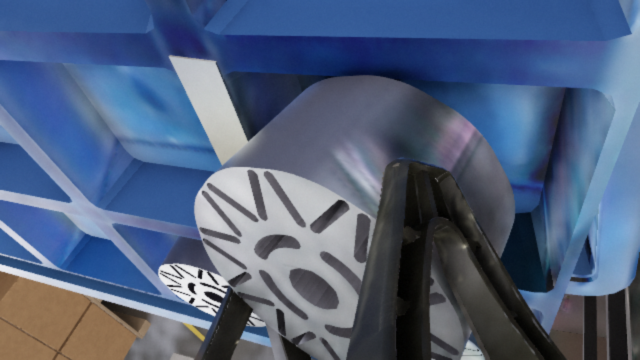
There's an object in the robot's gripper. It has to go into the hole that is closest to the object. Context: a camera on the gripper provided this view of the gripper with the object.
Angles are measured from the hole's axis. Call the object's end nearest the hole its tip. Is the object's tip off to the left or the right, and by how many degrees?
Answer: The right, 12°

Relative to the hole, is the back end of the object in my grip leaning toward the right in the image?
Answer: No

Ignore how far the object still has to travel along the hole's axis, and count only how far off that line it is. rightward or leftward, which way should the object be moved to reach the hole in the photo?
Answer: rightward

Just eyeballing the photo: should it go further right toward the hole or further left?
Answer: It should go further right.

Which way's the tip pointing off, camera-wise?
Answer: Away from the camera.

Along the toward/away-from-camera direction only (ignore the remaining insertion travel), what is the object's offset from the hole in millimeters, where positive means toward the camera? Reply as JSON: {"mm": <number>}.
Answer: {"mm": 18.4}

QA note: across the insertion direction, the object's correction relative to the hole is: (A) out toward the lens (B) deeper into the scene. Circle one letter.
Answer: B

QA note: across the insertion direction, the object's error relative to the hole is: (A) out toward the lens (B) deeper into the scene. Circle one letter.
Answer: A
